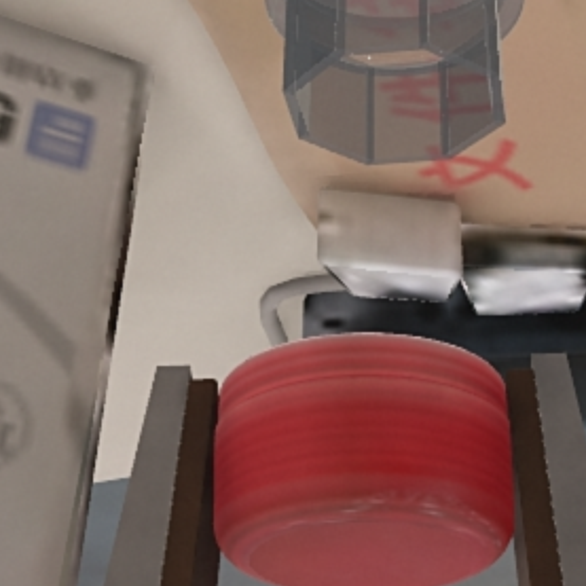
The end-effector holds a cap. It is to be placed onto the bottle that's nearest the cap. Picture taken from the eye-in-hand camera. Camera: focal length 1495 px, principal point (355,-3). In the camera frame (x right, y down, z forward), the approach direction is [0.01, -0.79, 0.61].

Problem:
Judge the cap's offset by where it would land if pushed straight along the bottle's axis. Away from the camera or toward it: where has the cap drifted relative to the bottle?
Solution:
Away from it
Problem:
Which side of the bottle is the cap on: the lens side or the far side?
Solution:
the far side
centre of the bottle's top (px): (395,107)
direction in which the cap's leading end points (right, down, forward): [-0.01, -0.79, 0.61]
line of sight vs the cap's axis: 67°
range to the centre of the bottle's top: 17.6 cm
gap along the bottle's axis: 30 mm
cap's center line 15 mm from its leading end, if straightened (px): (362,529)
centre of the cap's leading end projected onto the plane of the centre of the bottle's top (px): (363,159)
